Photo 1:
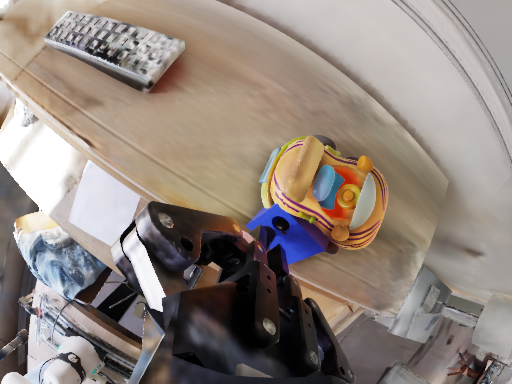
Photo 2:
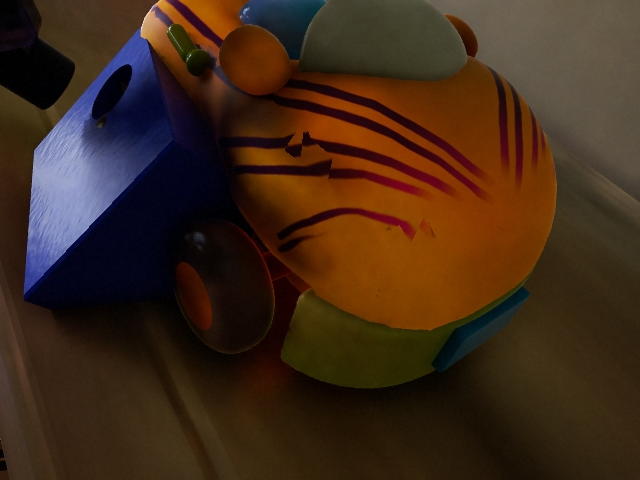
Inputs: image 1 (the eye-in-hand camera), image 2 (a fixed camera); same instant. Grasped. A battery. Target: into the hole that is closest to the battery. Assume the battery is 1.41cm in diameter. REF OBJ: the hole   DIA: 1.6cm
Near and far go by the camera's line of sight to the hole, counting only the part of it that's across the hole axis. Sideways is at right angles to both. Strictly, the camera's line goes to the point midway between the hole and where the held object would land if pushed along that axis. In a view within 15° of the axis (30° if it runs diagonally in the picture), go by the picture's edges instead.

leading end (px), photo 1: (268, 232)
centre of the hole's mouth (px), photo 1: (280, 223)
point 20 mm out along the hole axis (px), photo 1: (270, 240)
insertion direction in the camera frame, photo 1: [0.46, -0.53, 0.71]
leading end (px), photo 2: (58, 86)
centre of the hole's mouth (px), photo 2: (111, 91)
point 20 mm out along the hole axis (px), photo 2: (31, 37)
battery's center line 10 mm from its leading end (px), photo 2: (17, 59)
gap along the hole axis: 9.0 mm
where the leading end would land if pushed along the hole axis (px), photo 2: (92, 107)
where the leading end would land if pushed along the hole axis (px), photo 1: (272, 225)
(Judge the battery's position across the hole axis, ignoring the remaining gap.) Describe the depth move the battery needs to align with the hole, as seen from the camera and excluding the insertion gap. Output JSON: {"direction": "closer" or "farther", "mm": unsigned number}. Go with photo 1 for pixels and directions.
{"direction": "closer", "mm": 6.3}
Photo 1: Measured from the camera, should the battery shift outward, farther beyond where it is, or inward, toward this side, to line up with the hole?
Inward
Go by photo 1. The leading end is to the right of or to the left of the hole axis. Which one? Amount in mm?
4.8 mm left
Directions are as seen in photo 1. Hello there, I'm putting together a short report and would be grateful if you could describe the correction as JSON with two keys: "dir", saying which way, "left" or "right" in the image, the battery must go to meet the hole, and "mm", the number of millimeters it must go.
{"dir": "right", "mm": 4.8}
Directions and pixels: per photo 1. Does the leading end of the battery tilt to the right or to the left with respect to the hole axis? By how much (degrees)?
0°
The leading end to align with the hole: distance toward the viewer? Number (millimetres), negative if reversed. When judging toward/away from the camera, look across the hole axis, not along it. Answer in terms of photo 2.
5.2
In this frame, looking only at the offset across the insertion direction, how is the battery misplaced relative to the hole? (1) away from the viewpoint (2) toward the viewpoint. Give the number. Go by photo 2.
1
